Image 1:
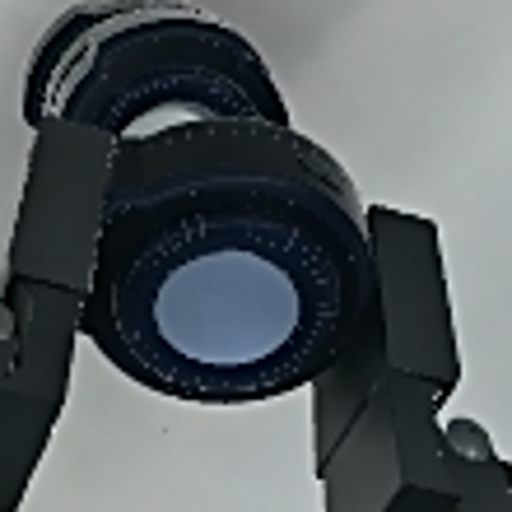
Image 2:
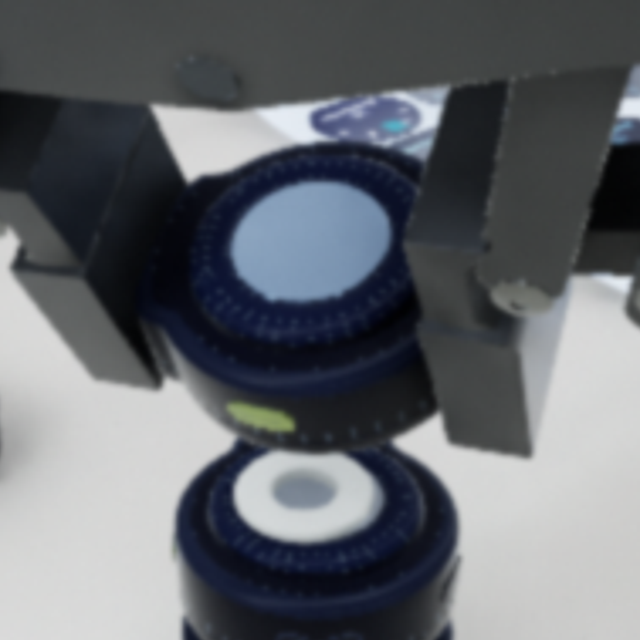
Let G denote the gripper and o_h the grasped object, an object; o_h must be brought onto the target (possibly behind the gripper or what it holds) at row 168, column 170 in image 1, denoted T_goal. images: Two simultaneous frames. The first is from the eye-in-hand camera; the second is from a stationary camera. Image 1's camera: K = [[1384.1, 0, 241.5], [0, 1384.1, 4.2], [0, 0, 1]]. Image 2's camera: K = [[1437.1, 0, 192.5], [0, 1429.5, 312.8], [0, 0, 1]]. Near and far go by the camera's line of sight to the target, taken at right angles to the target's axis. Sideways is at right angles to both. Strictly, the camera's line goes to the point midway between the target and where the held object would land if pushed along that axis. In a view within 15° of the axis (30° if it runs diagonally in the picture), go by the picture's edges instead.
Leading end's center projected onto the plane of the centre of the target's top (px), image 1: (187, 178)
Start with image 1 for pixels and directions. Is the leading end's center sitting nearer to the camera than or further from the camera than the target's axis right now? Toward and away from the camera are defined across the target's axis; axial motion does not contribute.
Further
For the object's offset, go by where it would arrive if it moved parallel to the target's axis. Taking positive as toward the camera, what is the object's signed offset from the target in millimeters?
-2 mm
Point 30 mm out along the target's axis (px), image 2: (298, 226)
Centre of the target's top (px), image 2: (303, 486)
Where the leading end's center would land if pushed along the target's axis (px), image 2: (323, 495)
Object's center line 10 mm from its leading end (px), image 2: (303, 254)
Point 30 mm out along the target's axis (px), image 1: (212, 248)
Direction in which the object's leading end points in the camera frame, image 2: [0.22, 0.62, 0.75]
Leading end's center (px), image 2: (321, 323)
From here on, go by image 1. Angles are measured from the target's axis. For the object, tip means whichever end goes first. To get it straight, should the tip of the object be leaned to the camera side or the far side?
Lean it 14.2° to the far side.
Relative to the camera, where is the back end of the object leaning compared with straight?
Away from the camera
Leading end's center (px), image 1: (215, 230)
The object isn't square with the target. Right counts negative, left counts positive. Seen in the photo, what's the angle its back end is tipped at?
15.9°
